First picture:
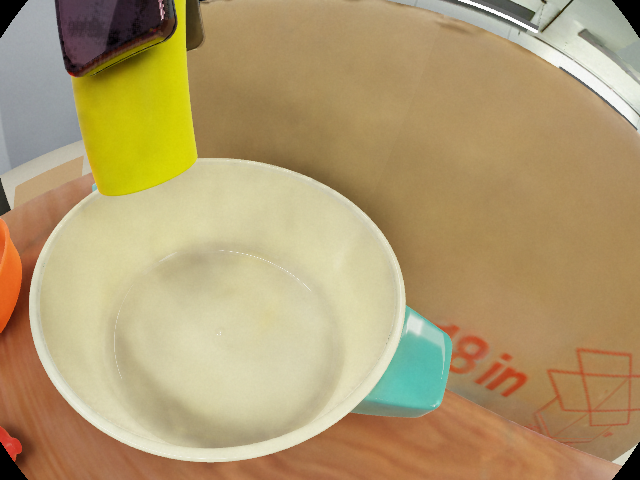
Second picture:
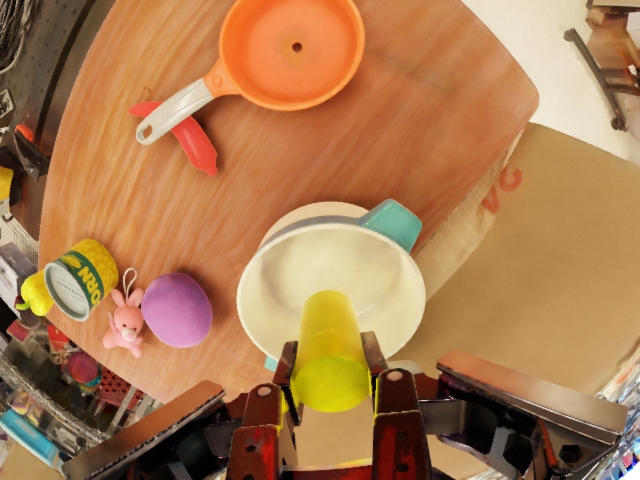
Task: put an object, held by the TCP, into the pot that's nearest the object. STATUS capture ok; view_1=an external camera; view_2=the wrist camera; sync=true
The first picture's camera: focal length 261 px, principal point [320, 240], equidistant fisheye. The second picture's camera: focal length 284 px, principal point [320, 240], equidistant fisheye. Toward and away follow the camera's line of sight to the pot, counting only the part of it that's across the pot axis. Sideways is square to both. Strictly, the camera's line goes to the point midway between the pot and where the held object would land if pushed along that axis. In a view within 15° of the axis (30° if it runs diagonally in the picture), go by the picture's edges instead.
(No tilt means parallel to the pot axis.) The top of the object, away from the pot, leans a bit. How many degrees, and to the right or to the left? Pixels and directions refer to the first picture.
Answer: 9.6° to the left
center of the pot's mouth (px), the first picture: [211, 234]
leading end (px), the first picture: [146, 169]
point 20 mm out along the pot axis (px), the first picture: [211, 175]
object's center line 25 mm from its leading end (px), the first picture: [129, 78]
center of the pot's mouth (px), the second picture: [331, 314]
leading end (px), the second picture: [328, 314]
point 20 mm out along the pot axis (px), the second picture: [332, 336]
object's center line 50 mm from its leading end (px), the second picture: [331, 373]
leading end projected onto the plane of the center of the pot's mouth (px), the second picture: [327, 291]
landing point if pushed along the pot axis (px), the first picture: [156, 232]
